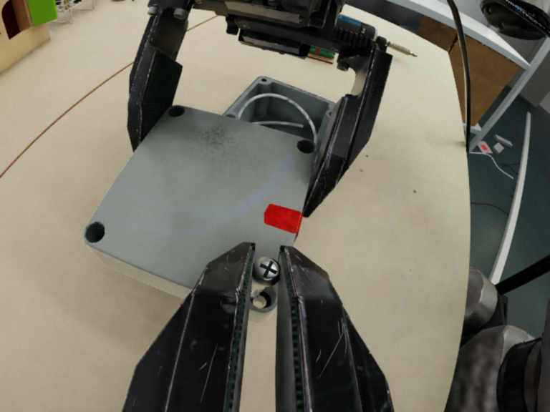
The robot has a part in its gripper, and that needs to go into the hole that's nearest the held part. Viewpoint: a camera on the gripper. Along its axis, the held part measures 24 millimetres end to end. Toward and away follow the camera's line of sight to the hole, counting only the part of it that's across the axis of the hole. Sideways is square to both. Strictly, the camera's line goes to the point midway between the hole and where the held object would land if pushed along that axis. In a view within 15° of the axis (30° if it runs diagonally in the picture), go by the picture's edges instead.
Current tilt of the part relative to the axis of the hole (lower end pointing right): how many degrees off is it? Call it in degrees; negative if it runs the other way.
-4

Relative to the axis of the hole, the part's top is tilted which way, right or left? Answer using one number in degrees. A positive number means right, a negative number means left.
+4
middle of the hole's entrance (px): [262, 295]
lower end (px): [251, 292]
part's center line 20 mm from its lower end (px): [264, 273]
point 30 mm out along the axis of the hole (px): [279, 261]
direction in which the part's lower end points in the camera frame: [-0.23, 0.50, 0.83]
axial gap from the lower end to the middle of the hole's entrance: 2 mm
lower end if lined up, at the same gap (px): [262, 294]
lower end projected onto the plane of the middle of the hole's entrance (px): [251, 293]
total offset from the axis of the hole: 3 mm
